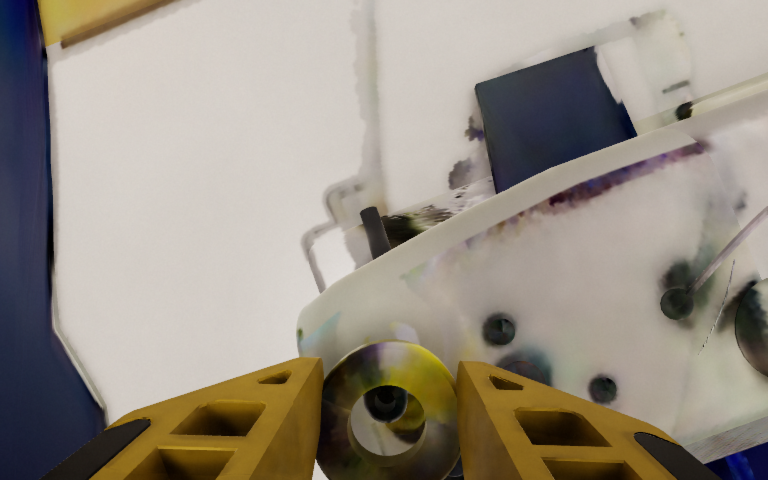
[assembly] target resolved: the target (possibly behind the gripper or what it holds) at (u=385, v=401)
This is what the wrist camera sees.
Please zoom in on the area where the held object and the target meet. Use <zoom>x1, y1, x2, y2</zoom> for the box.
<zoom>270, 230, 520, 480</zoom>
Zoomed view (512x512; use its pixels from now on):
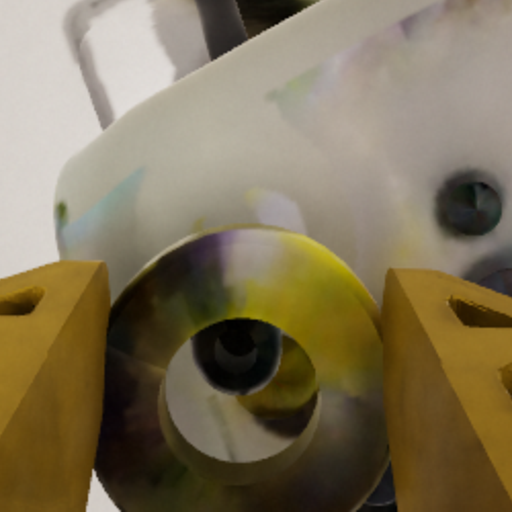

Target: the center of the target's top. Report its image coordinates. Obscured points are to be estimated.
(236, 351)

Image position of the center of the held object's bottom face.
(238, 380)

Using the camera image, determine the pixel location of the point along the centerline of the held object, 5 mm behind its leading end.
(237, 398)

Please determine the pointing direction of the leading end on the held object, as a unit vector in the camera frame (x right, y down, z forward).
[0.03, 0.04, 1.00]

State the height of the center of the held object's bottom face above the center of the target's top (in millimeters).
4.8

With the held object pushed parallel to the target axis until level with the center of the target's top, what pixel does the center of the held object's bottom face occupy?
(239, 364)

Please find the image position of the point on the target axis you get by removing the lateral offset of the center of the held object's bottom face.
(235, 366)

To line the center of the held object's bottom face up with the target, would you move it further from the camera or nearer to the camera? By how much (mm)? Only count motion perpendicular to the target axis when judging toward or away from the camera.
1.6 mm nearer
